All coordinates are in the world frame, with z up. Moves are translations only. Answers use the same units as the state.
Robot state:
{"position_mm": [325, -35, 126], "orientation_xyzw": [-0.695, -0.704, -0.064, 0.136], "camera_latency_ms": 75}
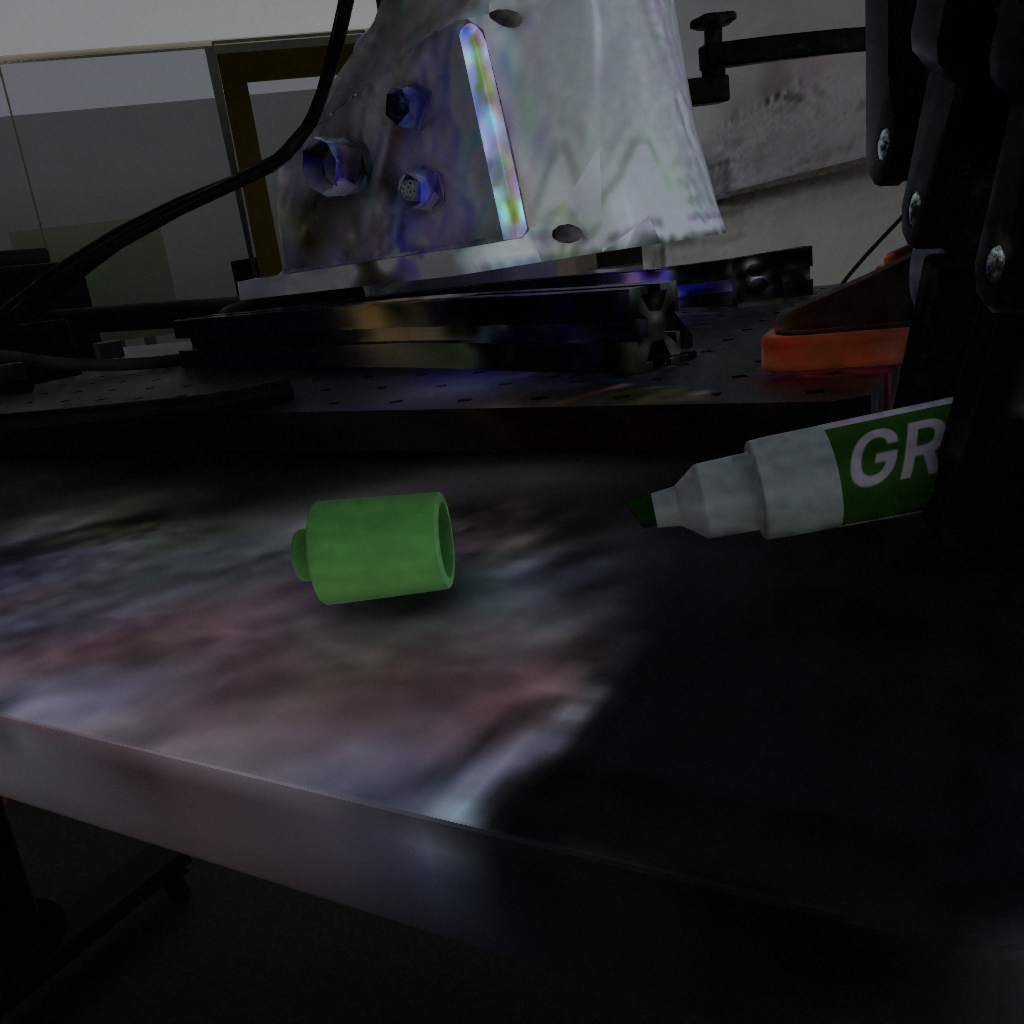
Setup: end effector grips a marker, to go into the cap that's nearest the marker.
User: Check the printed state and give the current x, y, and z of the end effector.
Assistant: [325, -35, 126]
